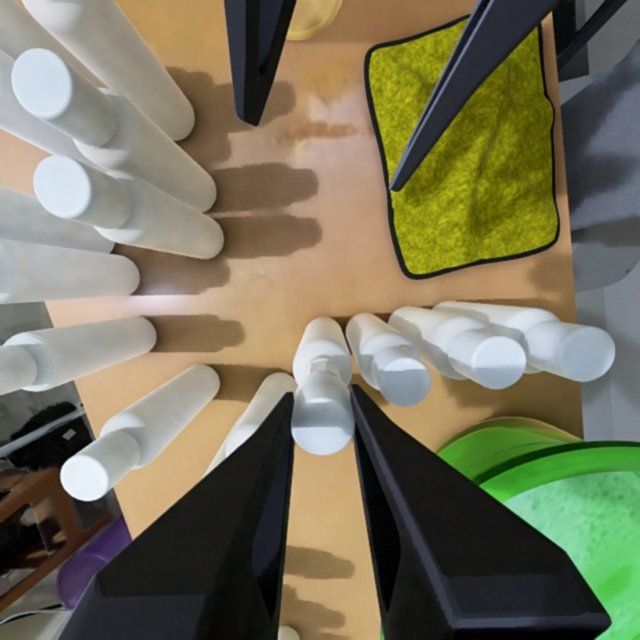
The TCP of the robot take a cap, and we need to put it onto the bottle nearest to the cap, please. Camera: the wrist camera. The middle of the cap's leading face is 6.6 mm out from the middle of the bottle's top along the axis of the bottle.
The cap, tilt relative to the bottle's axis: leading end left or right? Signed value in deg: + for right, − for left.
-1
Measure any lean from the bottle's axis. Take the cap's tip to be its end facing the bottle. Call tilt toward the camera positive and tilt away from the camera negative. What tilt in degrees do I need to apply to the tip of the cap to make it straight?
-5°
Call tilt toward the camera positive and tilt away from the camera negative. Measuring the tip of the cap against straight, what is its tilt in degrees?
+5°
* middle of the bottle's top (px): (322, 388)
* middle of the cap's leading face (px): (322, 397)
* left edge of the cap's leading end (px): (295, 397)
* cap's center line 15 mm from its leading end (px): (322, 416)
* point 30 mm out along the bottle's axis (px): (321, 421)
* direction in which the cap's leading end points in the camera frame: [0.00, -0.23, 0.97]
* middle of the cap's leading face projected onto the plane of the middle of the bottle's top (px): (322, 391)
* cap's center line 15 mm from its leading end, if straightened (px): (322, 413)
